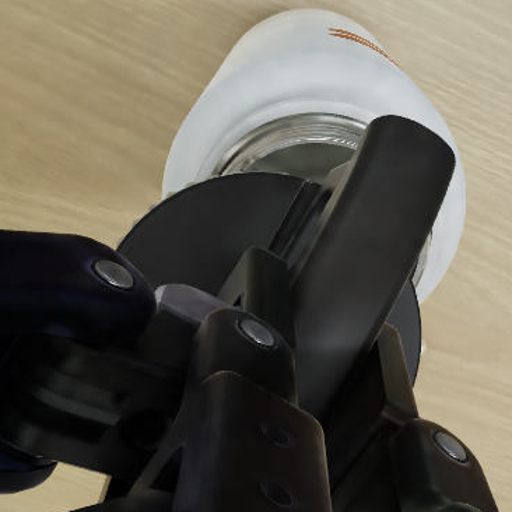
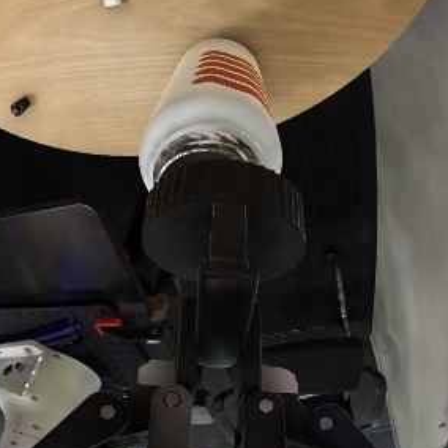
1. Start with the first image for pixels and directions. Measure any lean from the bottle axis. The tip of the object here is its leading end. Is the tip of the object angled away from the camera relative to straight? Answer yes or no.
yes
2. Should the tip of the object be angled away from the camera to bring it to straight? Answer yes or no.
no
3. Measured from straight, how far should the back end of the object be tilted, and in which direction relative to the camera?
16°, away from the camera
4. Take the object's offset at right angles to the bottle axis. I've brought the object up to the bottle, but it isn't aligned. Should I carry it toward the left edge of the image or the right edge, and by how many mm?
The right edge, 15 mm
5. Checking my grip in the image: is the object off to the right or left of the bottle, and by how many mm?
Left, 15 mm
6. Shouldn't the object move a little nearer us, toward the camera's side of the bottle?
Yes
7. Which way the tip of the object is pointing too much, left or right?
It points too much to the left.
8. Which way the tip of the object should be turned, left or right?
It should be turned to the right.
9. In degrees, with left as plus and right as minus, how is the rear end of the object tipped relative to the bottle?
-8°
